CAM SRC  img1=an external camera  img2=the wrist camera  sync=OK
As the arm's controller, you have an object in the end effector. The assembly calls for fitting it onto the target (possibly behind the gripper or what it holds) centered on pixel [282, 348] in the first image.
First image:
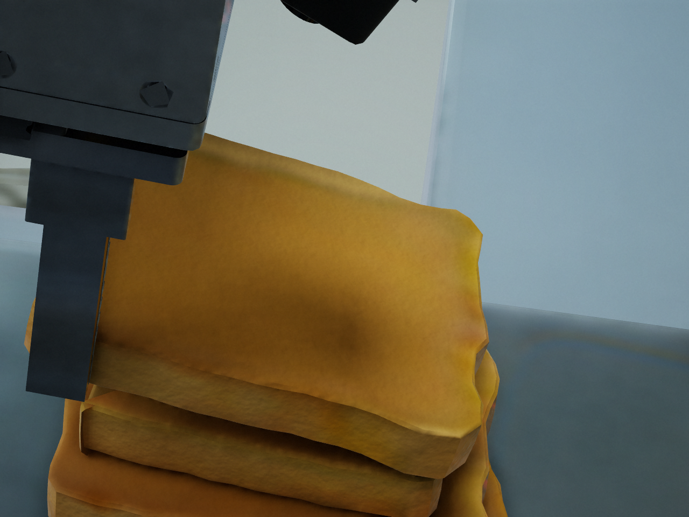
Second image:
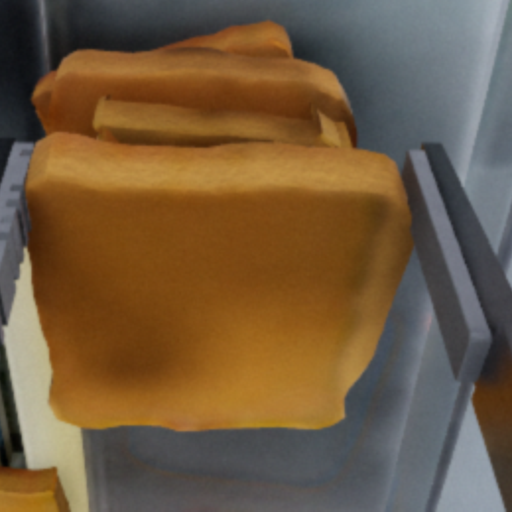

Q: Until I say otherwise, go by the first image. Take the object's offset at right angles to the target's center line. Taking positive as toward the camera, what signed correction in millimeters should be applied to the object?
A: -1 mm

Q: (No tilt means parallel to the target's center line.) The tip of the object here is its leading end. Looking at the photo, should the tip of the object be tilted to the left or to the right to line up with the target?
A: To the right.

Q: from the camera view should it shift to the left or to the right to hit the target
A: to the right

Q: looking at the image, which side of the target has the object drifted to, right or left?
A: left

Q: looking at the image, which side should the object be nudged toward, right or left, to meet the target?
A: right
